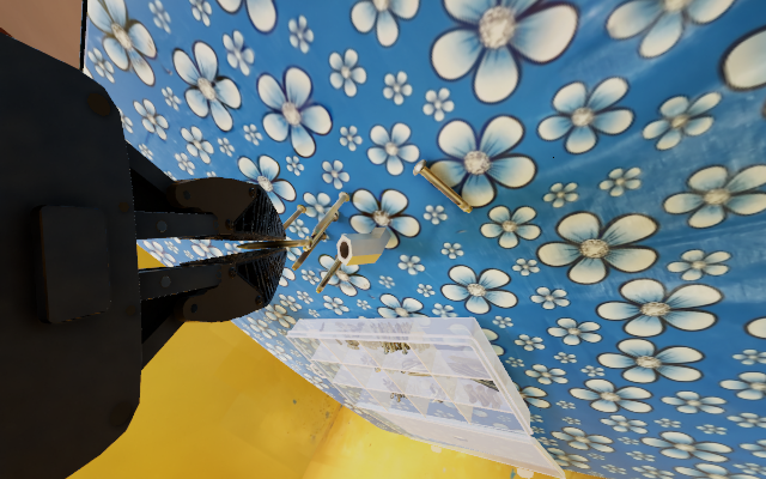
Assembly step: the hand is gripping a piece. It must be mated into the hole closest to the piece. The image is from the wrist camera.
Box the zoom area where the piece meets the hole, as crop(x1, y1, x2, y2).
crop(260, 170, 400, 310)
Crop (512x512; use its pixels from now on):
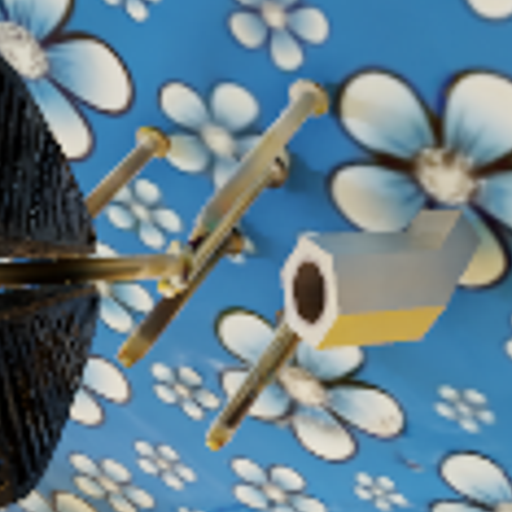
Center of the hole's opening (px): (309, 292)
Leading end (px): (189, 263)
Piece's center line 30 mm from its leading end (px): (26, 273)
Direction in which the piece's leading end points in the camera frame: [0.83, -0.05, 0.56]
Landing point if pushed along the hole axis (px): (311, 257)

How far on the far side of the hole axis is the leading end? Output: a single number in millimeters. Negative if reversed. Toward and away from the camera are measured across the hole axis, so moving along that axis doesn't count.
-1.7

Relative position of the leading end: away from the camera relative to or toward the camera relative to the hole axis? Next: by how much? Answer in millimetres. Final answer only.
Toward, 1.7 mm

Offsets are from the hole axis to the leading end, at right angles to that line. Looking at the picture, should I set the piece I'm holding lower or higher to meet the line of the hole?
lower

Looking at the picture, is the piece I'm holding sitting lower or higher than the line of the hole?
higher
